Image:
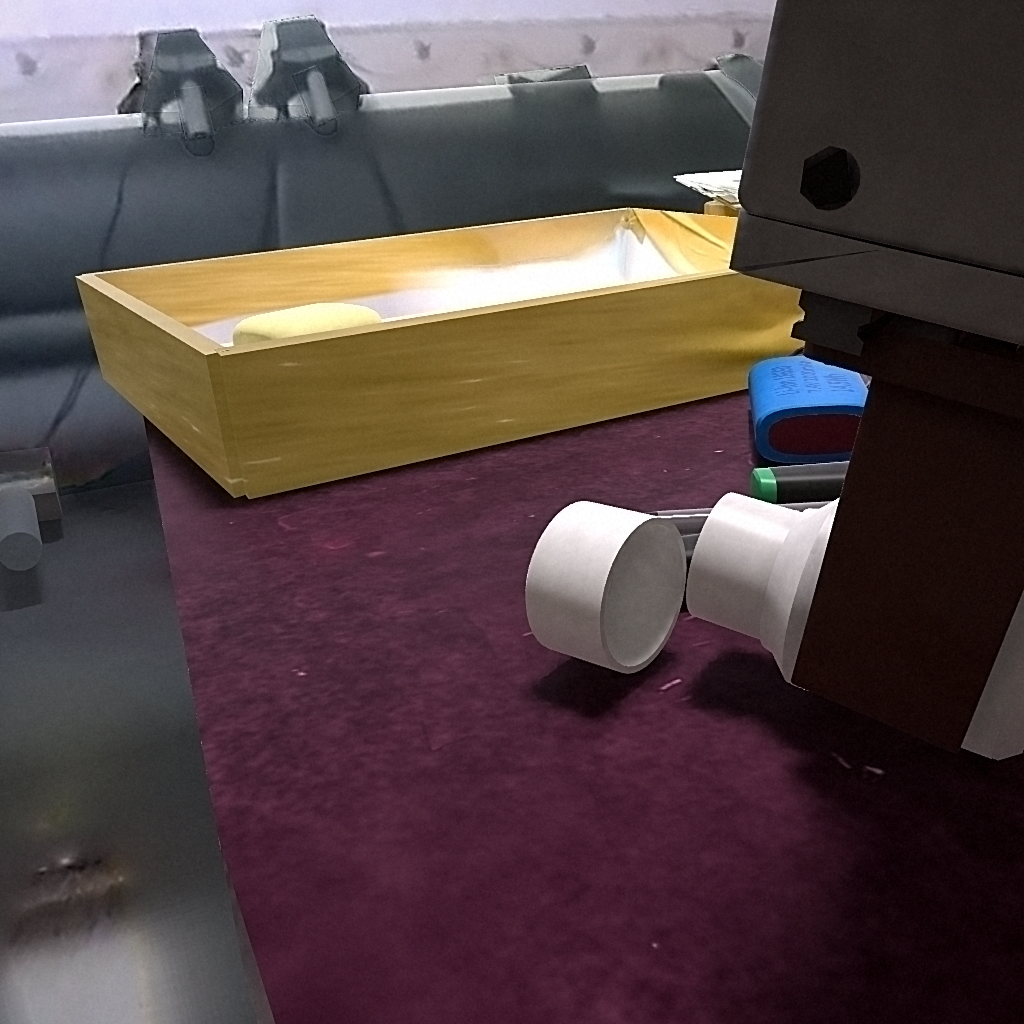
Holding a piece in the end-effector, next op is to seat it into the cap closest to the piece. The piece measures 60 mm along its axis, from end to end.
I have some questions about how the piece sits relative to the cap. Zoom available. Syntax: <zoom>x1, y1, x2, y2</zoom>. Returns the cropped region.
<zoom>424, 210, 1024, 810</zoom>
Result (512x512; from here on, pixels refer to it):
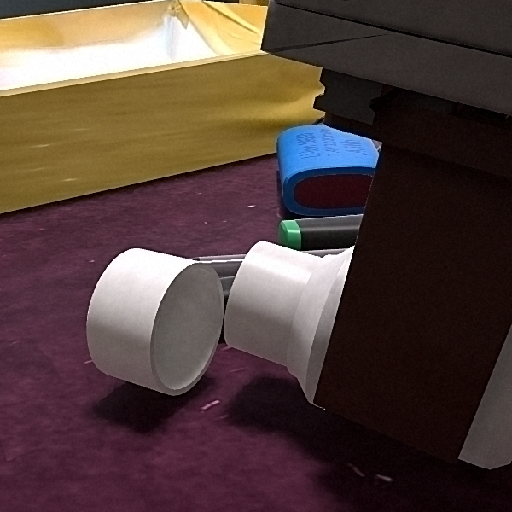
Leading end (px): [247, 294]
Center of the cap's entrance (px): [189, 329]
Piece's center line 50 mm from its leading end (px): [482, 369]
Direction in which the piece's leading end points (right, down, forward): [-0.83, -0.28, 0.48]

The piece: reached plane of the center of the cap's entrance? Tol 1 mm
No
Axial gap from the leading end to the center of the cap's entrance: 7.9 mm
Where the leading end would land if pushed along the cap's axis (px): [217, 287]
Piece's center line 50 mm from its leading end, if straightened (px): [482, 349]

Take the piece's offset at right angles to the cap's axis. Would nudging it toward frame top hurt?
Yes

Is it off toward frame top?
Yes

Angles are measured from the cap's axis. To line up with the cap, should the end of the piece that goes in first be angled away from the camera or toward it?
away

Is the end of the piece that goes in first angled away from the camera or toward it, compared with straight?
toward

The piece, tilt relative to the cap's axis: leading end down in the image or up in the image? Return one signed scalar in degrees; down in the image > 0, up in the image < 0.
-4

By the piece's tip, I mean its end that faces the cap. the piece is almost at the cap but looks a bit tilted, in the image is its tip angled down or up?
its tip is angled up.

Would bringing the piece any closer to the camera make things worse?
No
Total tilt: 10°
